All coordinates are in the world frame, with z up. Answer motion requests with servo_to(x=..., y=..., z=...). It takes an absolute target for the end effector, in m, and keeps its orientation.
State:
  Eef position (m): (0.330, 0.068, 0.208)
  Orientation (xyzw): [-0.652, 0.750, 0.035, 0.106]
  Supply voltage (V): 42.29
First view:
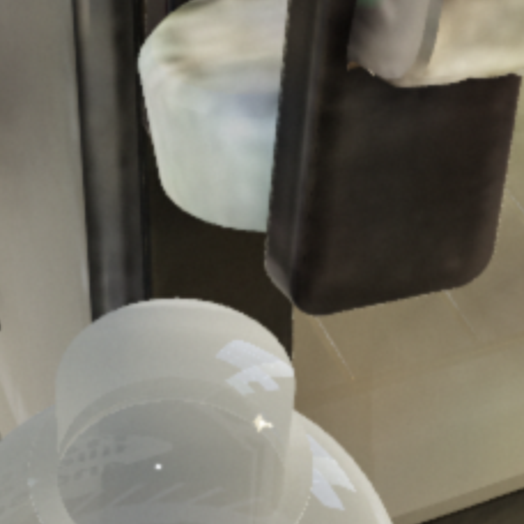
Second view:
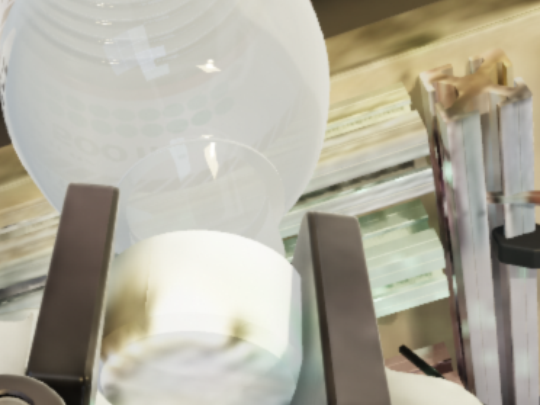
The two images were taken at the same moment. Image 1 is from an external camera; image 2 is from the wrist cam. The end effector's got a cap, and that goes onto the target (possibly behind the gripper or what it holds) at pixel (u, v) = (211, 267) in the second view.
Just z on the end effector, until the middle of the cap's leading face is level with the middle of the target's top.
servo_to(x=0.330, y=0.068, z=0.187)
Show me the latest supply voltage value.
42.29 V
